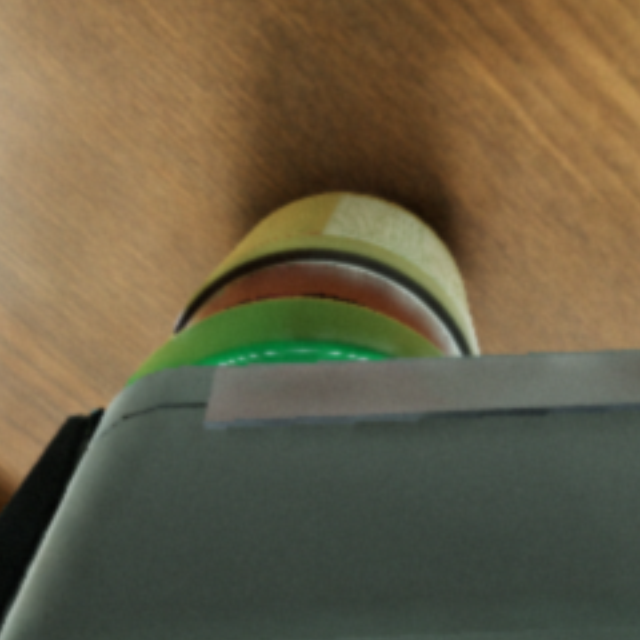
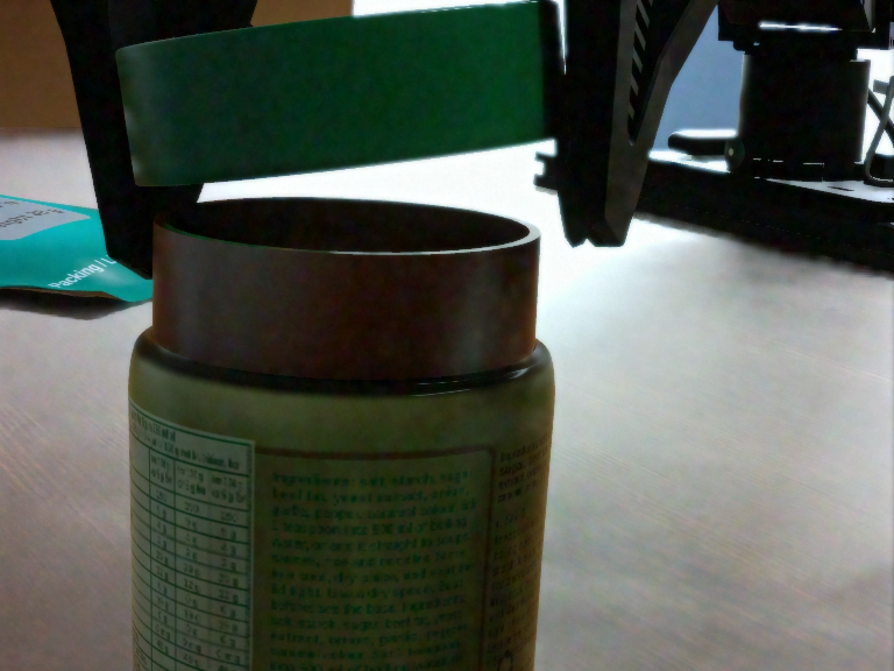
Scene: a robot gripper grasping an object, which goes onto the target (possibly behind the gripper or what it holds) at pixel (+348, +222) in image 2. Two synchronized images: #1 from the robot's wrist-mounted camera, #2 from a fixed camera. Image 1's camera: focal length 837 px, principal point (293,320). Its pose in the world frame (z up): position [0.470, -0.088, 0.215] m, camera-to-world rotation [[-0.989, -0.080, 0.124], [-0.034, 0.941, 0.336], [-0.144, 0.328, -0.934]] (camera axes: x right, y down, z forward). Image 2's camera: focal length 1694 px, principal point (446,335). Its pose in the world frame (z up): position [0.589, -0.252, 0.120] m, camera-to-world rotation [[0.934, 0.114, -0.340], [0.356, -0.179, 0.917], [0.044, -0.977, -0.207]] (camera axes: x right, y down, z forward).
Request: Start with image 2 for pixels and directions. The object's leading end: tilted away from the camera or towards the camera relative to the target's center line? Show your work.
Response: If it were straight, the object would be seen about 84° from end-on
It's seen about 88° from end-on
Its rear end leans 88 - 84 = 4° away from the camera, so its leading end points towards the camera
Final answer: towards

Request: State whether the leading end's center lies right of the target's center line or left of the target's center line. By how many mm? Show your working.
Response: Leading end at (354,159), target at (348,222)
Gap along the axis ≈ 9.6 mm
Pushed straight on, it lands at (352,221)
Its miss has a component of 3.5 px right
Scale that way ≈ 6.53 px/mm
Offset = 3.5 / 6.53 = 0.5 mm
Final answer: 0.5 mm right

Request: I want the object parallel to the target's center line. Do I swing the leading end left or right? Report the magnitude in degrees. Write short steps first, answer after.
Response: Leading end at (354,159)
20 mm back along its center line: (338,26)
If it were straight, that would be at (358,25)
The difference has a component of 20.1 px left
At about 6.65 px/mm, that's 20.1 / 6.65 = 3.0 mm
Its rear end leans asin(3.0 / 20) = 9° that way, so its leading end points right
Final answer: 9° left

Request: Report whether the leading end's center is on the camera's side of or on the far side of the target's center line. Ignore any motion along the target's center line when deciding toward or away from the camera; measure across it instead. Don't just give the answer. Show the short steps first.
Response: Image 2: leading end at (354,159), target at (348,222)
Image 1: leading end at (296,483), target at (304,449)
Let g be the gap along the axis, d the offset away from image 2's camera, and s the offset to the right in image 2
s ≈ 0.5 mm
In image 2 it looks 9.7 mm out along the axis: 0.99 g + 0.14 d = 9.7
In image 1 it looks 5.8 mm out along the axis: 0.49 g + 0.71 d + 0.51 s = 5.8
Solving: g = 9.6 mm, d = 1.2 mm
Final answer: far side
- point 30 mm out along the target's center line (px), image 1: (277,547)
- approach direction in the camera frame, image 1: [0.14, -0.33, 0.93]
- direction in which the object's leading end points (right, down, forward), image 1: [-0.02, -0.34, 0.94]
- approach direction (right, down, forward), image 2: [-0.04, 0.98, 0.21]
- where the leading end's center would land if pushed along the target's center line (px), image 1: (304,456)
